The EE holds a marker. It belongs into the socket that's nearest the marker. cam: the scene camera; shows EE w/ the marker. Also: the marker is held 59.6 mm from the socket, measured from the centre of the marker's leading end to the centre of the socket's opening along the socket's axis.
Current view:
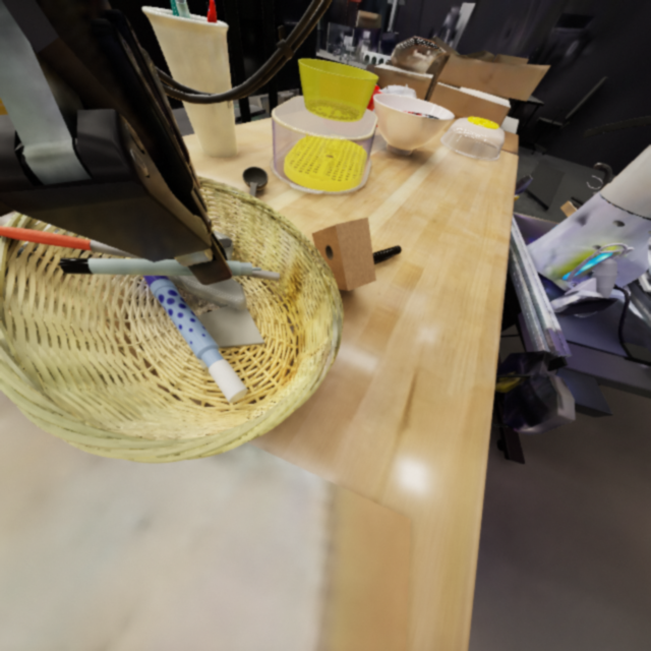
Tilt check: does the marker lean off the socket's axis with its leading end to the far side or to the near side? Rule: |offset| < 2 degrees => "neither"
far side
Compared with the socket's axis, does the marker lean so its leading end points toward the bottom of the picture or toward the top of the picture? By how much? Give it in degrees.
15.5 degrees down
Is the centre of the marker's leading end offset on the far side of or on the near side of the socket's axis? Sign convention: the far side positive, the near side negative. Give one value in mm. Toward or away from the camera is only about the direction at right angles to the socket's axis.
10
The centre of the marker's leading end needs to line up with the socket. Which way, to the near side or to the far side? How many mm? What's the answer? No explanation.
10 mm to the near side
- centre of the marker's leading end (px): (261, 269)
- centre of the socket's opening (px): (329, 252)
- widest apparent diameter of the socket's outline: 14 px
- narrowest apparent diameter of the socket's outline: 6 px
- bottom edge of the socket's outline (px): (330, 259)
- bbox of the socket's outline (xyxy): [325, 245, 332, 259]
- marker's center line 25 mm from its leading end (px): (228, 268)
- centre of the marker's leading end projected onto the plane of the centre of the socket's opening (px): (323, 252)
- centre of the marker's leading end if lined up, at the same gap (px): (264, 270)
